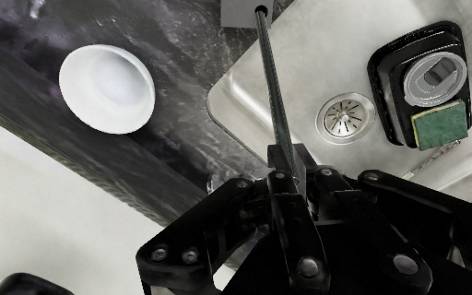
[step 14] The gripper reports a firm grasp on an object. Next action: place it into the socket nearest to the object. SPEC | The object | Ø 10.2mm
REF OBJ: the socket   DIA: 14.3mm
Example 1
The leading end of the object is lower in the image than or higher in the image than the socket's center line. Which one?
Lower
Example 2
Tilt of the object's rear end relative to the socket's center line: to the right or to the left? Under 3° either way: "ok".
Right
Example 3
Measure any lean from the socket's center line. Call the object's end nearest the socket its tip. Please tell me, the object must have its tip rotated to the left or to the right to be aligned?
To the right.
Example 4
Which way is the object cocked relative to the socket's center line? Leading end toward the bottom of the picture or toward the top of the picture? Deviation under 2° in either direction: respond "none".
Up
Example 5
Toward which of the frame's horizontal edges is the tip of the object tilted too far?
Toward the top edge
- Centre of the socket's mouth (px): (261, 12)
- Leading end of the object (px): (259, 15)
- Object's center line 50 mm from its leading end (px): (264, 39)
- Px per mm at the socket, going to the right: 0.9
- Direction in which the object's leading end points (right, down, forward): [-0.03, -0.75, 0.66]
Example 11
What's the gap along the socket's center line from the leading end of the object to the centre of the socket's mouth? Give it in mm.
Can't tell exactly when looking along the axis: probably 0 to 13 mm. A side view would settle it.
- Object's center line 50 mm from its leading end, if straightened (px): (260, 23)
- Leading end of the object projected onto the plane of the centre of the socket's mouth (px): (259, 15)
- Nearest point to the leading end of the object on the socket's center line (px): (261, 13)
